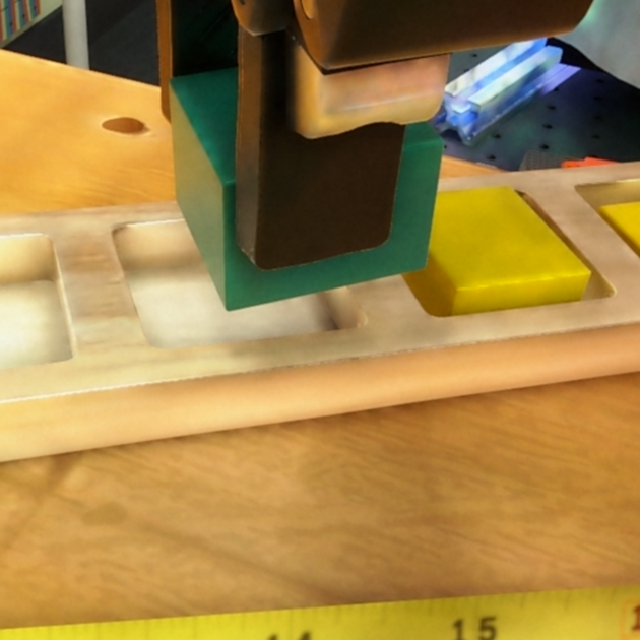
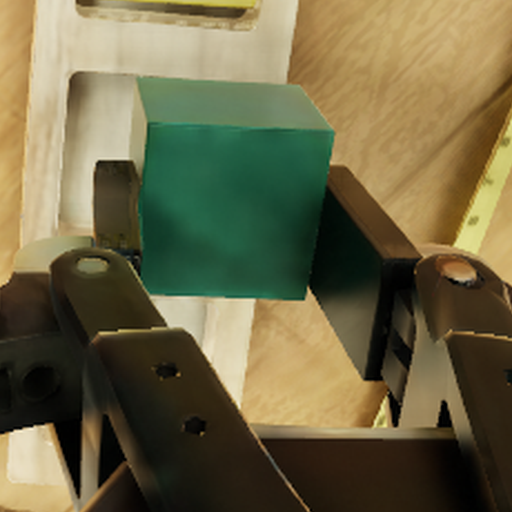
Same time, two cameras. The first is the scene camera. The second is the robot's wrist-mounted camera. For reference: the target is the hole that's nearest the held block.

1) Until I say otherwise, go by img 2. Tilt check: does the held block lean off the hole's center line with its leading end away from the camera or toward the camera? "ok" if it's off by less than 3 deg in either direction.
Toward
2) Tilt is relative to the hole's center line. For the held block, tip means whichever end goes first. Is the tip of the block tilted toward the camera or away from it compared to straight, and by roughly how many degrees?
Toward the camera, 7°
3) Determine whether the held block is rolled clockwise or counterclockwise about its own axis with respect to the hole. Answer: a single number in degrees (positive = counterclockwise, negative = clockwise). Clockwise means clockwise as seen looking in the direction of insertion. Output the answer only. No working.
1
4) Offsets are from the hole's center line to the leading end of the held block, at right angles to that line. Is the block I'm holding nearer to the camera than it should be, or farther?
It's nearer than it should be.
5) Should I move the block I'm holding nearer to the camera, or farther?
I should move it farther.
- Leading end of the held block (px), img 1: [295, 234]
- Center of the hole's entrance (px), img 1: [234, 274]
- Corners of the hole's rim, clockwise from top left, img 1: [108, 227], [303, 210], [372, 326], [149, 352]
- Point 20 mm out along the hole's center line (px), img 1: [243, 178]
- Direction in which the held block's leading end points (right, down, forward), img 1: [0.02, 0.72, 0.70]
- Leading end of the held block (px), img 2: [208, 160]
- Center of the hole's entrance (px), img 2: [150, 166]
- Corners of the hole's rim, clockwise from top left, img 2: [68, 69], [250, 84], [226, 257], [54, 244]
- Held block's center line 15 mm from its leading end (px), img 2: [221, 194]
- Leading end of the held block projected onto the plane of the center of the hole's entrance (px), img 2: [199, 139]
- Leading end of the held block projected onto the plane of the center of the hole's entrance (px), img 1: [286, 302]
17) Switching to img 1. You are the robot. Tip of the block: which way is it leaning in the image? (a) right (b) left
a
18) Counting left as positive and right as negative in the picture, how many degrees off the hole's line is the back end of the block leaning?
5°
